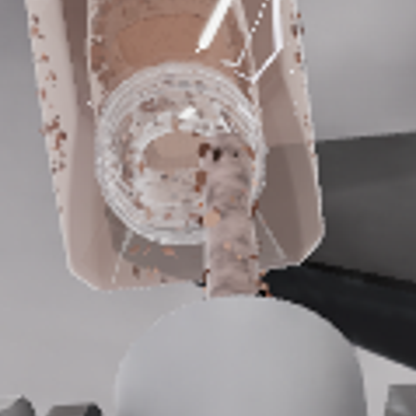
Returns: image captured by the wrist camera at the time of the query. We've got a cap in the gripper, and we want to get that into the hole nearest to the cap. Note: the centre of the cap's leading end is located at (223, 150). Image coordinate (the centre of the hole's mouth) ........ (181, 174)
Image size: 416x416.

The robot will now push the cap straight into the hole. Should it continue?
No. Tilt the cap's rear end 17° nearer to the camera, pivoting on its leading end. Shift the cap 3.0 mm to the left and 2.6 mm further from the camera. Then push it straight in.
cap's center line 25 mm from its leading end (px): (238, 396)
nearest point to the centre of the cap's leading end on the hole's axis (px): (182, 189)
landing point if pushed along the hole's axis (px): (222, 136)
